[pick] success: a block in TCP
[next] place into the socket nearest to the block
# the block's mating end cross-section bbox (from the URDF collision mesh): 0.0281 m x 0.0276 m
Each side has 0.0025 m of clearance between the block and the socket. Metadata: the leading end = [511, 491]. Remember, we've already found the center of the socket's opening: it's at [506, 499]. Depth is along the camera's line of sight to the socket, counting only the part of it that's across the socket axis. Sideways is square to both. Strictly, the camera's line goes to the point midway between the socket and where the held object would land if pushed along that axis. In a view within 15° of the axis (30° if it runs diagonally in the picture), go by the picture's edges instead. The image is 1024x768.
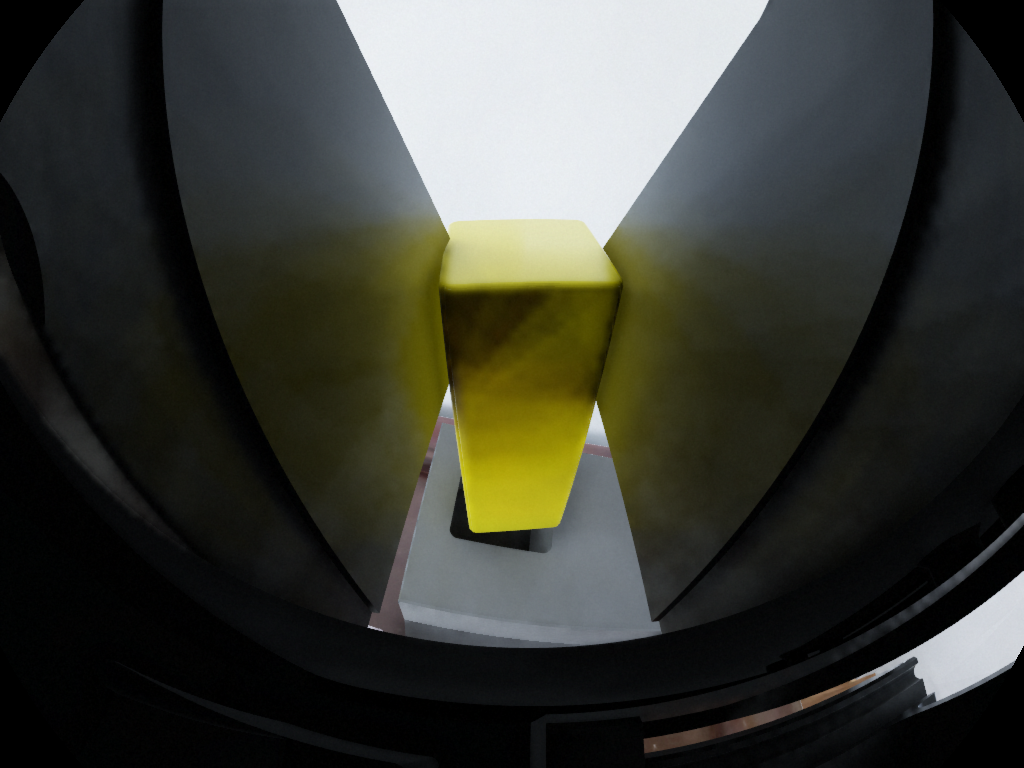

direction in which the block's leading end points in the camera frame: [-0.03, 0.71, 0.70]
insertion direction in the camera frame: [-0.21, 0.64, 0.74]
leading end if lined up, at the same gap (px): [510, 492]
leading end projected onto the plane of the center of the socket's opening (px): [507, 499]
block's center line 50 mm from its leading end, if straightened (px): [560, 392]
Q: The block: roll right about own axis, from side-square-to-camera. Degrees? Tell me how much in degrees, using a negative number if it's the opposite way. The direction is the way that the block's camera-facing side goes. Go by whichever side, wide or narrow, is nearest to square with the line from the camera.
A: 8
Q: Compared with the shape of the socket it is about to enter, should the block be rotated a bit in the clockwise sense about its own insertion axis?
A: Yes
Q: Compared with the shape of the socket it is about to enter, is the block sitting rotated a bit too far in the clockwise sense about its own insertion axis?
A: No
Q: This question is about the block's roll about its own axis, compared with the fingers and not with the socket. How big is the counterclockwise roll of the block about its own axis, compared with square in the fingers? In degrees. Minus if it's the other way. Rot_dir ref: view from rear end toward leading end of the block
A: 7
